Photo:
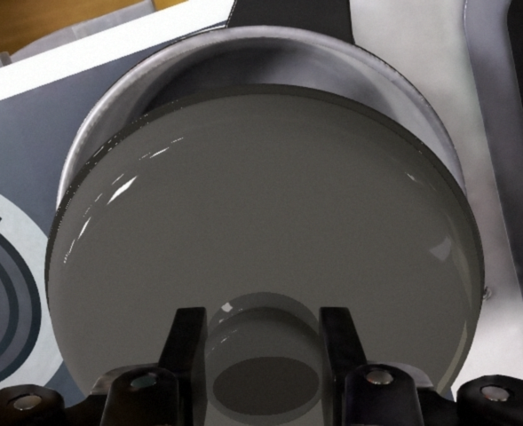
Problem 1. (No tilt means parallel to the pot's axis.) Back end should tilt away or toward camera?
toward
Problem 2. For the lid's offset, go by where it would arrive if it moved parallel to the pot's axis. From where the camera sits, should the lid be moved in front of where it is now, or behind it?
in front
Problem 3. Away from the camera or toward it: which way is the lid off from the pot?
away
